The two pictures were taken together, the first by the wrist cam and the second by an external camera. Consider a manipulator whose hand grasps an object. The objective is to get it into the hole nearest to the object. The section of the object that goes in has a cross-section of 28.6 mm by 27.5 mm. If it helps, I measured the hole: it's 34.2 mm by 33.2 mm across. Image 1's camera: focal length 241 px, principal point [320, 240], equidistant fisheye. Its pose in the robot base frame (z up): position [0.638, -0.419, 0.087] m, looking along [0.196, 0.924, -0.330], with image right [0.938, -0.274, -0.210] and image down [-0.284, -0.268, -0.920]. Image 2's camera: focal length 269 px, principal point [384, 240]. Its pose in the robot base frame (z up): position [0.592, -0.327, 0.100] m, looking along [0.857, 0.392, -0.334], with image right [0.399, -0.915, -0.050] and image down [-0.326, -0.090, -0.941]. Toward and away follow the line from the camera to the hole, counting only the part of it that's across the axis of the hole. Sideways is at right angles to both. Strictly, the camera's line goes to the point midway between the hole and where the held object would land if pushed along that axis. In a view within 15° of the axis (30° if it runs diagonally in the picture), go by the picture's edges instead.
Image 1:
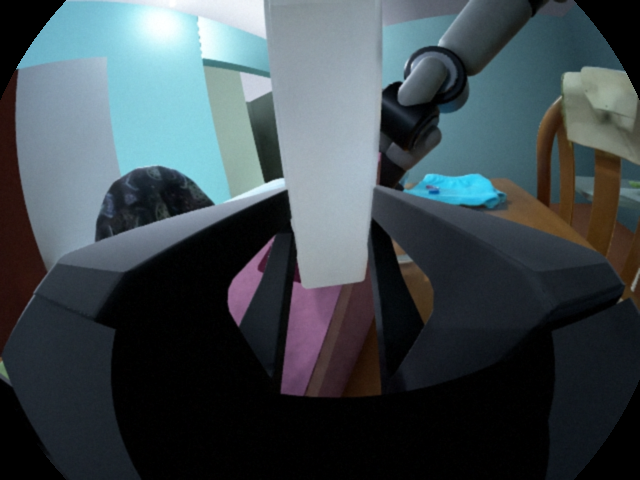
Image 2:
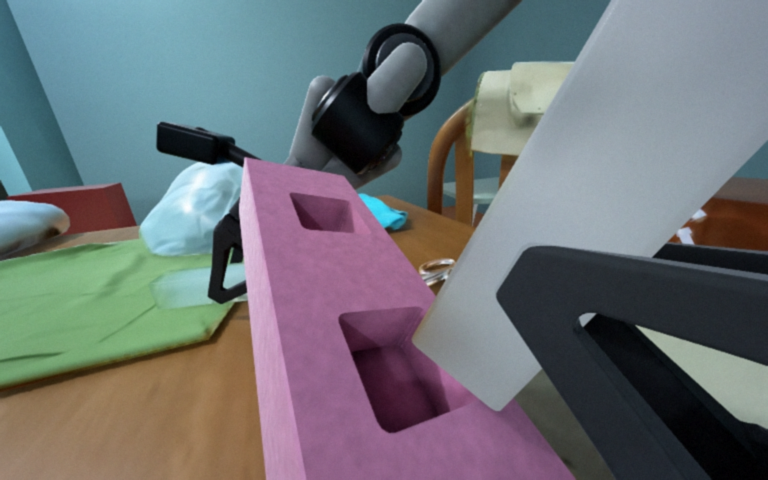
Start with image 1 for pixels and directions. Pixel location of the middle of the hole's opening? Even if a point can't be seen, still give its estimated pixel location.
[298, 253]
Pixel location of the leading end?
[329, 262]
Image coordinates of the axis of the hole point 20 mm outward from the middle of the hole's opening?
[292, 222]
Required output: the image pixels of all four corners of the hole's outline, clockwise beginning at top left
[282, 226], [338, 236], [318, 287], [254, 271]
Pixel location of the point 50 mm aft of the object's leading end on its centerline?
[324, 159]
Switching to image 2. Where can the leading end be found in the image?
[466, 349]
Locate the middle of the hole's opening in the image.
[407, 354]
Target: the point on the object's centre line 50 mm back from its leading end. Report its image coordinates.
[573, 201]
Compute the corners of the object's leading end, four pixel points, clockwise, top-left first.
[443, 303], [518, 356], [501, 419], [407, 342]
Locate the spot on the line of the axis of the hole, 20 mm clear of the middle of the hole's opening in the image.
[439, 305]
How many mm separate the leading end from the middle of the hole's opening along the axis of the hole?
4 mm
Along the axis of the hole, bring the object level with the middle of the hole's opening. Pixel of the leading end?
[461, 356]
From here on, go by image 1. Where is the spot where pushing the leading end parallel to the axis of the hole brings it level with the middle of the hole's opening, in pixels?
[329, 267]
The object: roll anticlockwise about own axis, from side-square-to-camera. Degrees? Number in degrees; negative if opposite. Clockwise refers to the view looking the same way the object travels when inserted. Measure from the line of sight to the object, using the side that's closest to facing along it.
8.4
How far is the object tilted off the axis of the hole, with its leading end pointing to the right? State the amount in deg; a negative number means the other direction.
-1.3
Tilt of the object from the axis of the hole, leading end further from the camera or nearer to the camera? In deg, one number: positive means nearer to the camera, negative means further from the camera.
2.0
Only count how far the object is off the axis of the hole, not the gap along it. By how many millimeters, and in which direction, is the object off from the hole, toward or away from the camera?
12 mm toward the camera
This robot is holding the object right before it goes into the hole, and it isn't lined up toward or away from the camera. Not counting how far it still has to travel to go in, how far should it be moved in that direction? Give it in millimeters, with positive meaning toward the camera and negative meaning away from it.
-12 mm
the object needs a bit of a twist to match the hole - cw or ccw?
cw
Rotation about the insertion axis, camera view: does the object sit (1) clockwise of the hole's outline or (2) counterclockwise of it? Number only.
2
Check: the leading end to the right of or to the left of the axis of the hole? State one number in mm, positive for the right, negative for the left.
14
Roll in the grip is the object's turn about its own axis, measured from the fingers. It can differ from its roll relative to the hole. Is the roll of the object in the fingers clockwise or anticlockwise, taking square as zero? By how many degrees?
anticlockwise, 10.8°
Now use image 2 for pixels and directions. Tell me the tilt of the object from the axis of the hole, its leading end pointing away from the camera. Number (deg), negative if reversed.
-1.3
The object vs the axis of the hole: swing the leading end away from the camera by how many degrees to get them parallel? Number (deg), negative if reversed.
1.3
